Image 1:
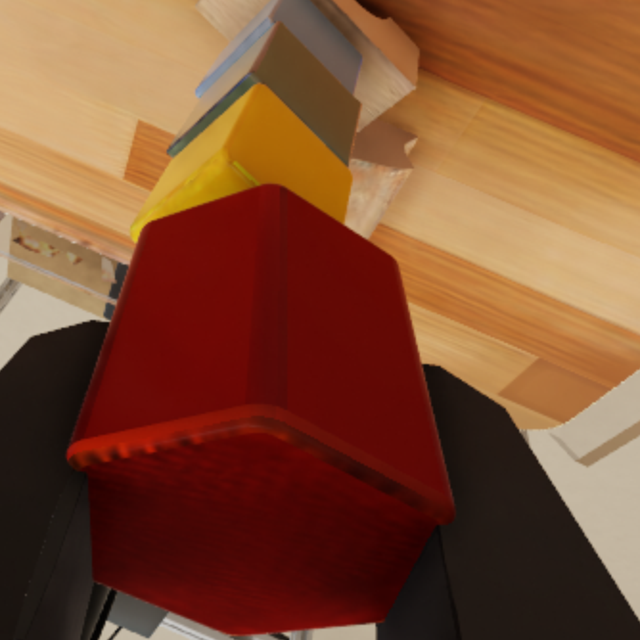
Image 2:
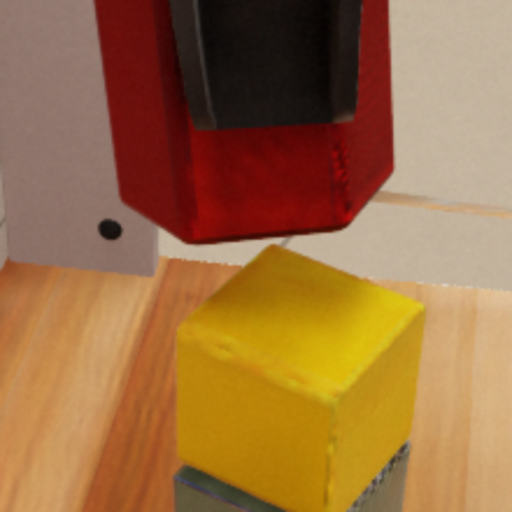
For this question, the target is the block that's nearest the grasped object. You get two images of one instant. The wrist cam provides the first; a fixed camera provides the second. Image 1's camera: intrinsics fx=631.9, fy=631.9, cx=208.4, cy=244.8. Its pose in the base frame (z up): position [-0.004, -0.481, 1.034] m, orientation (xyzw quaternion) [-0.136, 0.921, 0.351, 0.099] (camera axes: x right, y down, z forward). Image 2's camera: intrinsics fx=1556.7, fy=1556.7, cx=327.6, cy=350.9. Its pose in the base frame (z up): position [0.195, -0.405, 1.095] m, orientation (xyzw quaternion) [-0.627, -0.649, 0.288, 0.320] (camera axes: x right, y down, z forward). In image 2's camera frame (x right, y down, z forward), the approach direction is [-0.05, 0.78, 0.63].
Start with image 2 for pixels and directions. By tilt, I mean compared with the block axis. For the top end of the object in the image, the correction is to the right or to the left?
right
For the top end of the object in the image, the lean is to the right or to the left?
left
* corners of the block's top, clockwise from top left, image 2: [173, 323], [271, 237], [429, 299], [339, 394]
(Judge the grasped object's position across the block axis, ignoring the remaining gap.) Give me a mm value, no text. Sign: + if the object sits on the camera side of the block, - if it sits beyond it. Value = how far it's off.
-8.2
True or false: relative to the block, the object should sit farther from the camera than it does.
False
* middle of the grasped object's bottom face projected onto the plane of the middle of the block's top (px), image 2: [255, 277]
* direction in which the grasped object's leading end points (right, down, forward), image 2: [0.05, 0.87, 0.49]
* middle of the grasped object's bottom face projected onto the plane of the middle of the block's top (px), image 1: [279, 231]
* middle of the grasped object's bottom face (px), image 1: [259, 295]
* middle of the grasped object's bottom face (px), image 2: [258, 190]
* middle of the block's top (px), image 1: [226, 248]
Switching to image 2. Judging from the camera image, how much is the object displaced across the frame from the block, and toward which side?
7.7 mm toward the left
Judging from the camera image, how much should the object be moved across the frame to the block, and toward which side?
7.7 mm toward the right
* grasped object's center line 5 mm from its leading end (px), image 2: [255, 159]
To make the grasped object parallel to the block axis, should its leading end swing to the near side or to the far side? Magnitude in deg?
9 degrees to the far side
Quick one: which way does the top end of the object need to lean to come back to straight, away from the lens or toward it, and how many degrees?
Toward the lens, 9°
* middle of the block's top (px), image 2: [303, 311]
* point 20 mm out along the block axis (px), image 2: [309, 203]
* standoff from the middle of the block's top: 16.5 mm
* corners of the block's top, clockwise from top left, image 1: [125, 237], [224, 153], [338, 261], [228, 324]
